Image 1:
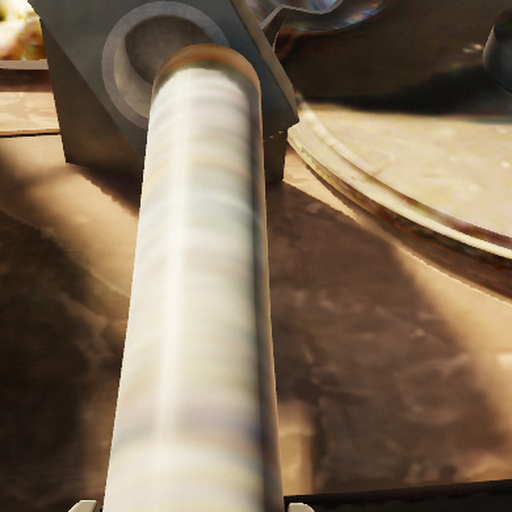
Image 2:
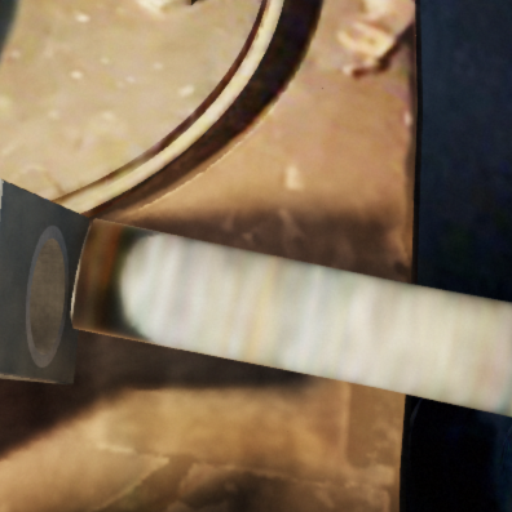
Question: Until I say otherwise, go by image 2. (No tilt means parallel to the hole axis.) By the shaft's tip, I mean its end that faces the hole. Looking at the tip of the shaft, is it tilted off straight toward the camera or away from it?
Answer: Toward
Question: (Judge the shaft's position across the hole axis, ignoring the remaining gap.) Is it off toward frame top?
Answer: Yes
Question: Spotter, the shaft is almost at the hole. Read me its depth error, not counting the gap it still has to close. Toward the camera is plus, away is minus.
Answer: -8.8 mm
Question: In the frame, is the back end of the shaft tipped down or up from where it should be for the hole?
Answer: down
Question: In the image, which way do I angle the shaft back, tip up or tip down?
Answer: Tip down
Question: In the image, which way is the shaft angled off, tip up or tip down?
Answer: Tip up
